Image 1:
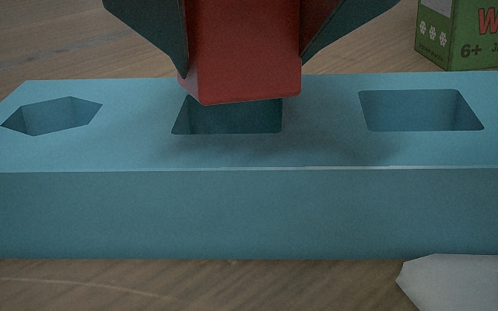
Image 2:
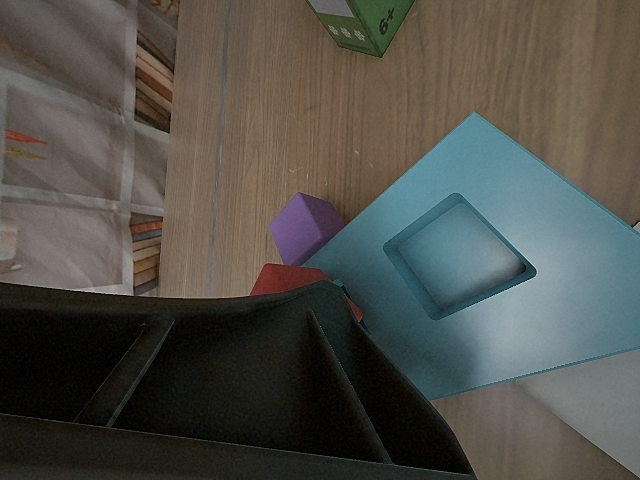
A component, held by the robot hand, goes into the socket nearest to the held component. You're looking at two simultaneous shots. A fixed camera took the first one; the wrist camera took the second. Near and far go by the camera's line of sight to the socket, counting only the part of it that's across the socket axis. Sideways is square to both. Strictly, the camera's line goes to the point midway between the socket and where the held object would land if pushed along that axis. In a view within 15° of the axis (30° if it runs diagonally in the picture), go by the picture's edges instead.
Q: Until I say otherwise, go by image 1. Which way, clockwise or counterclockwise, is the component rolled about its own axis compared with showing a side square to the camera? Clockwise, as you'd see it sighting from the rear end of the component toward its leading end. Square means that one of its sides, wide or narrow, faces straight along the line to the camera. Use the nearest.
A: Counterclockwise
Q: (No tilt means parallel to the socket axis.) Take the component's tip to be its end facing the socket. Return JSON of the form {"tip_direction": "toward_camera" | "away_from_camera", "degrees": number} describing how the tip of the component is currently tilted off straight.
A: {"tip_direction": "toward_camera", "degrees": 8}
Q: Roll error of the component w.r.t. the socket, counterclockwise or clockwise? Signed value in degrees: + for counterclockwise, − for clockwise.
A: 23
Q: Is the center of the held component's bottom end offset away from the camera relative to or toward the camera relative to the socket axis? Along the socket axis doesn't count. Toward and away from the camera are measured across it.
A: Away
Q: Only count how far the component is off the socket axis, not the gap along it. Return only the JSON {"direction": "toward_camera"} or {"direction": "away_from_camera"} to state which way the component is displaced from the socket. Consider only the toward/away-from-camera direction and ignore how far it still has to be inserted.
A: {"direction": "away_from_camera"}
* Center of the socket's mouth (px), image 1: (230, 111)
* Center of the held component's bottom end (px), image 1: (236, 91)
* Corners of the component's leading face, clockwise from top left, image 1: (177, 86), (266, 78), (302, 97), (201, 107)
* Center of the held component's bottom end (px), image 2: (323, 315)
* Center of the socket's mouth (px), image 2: (332, 324)
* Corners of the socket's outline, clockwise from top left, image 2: (298, 307), (339, 277), (377, 347), (325, 370)
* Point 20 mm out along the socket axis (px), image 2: (310, 334)
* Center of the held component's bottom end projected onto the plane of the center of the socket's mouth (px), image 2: (330, 313)
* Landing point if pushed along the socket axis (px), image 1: (237, 105)
